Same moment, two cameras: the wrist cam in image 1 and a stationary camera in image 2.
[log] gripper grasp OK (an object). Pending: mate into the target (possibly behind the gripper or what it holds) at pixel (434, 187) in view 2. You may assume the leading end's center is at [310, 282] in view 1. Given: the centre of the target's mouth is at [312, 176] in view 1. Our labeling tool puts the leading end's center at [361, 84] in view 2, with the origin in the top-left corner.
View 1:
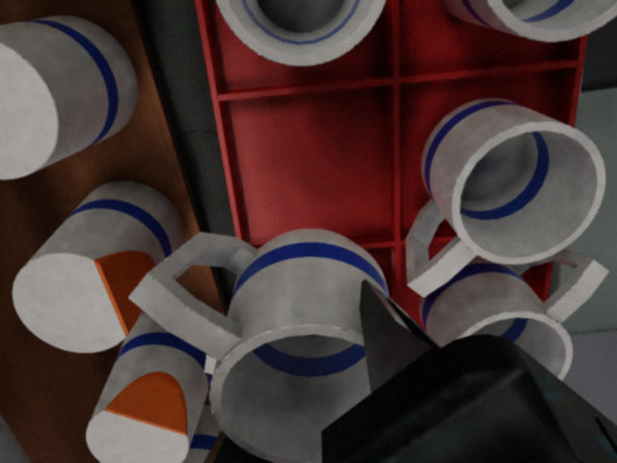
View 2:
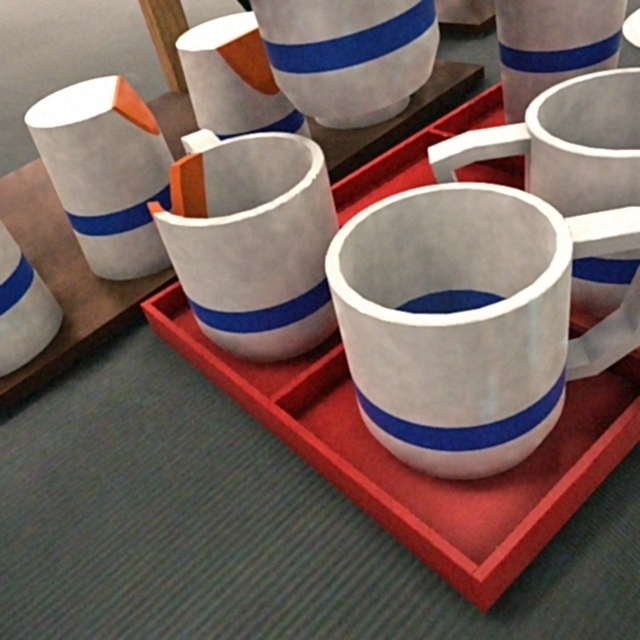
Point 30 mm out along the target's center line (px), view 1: [314, 199]
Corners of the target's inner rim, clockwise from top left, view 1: [218, 100], [393, 84], [395, 241], [244, 255]
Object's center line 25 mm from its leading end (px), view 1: [310, 325]
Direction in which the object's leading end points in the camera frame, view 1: [0.00, -0.48, 0.88]
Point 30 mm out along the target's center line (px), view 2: [427, 118]
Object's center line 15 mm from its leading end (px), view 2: [351, 40]
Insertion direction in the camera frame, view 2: [0.20, 0.75, 0.63]
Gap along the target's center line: 52.5 mm
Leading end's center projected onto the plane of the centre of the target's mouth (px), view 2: [383, 214]
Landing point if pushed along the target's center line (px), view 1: [308, 226]

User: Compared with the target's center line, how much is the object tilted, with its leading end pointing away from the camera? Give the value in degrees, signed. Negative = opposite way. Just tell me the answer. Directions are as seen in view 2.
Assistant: +1

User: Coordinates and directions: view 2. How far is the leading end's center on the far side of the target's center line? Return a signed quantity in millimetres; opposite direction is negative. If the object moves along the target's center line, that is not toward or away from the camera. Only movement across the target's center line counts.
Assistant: -13.9

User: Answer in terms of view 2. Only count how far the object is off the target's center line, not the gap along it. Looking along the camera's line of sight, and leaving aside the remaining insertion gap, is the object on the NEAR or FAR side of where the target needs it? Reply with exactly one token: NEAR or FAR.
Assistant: NEAR

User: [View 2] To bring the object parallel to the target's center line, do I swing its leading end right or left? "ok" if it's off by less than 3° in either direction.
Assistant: Left
